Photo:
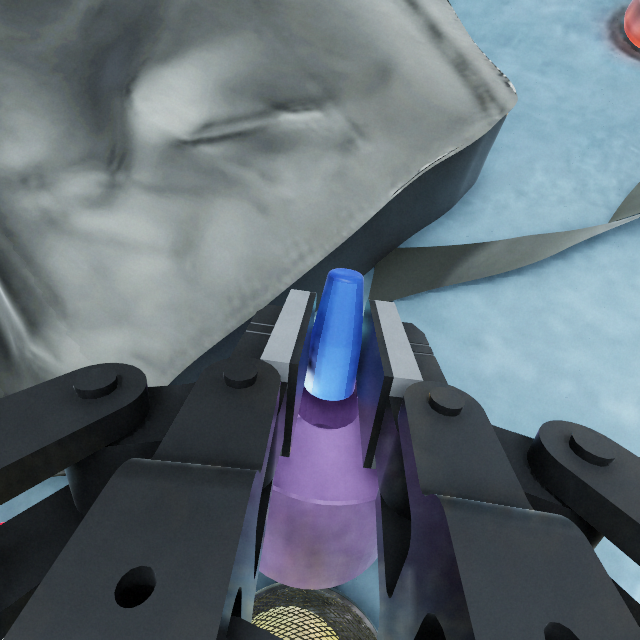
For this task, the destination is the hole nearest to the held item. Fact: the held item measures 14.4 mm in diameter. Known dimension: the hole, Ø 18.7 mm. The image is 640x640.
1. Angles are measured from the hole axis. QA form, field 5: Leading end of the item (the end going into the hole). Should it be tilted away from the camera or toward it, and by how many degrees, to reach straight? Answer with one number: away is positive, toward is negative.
8°
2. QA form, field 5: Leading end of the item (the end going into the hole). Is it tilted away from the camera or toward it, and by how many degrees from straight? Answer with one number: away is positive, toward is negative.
-8°
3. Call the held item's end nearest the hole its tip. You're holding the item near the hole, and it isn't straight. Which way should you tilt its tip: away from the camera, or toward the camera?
away
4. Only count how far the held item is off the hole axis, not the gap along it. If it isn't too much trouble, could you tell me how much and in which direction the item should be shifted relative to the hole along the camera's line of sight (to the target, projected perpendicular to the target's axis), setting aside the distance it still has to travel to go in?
3 mm toward the camera
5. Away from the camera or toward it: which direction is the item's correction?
Toward the camera.
